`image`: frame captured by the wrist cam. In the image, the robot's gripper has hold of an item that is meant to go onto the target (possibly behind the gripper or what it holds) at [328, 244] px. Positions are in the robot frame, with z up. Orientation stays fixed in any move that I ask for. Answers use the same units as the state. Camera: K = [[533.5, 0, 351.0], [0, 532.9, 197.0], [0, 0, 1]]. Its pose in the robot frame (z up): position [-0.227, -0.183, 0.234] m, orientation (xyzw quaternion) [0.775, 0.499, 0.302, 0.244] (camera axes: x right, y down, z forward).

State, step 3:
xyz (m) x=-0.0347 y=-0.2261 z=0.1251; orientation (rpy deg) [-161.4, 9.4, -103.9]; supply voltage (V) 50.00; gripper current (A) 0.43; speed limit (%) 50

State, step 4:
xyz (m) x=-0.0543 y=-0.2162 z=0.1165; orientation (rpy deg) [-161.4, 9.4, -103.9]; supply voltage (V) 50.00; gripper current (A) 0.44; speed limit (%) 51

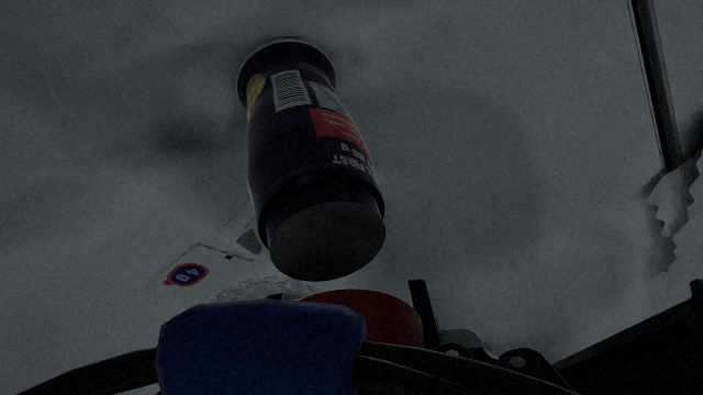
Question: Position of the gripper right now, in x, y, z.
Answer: x=-0.0543 y=-0.2162 z=0.1165
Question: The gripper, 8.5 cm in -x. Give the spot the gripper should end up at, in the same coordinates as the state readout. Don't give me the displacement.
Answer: x=-0.1393 y=-0.2162 z=0.1165
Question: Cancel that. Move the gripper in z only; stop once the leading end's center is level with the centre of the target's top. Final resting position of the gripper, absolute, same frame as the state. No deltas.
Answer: x=-0.0543 y=-0.2162 z=0.0873
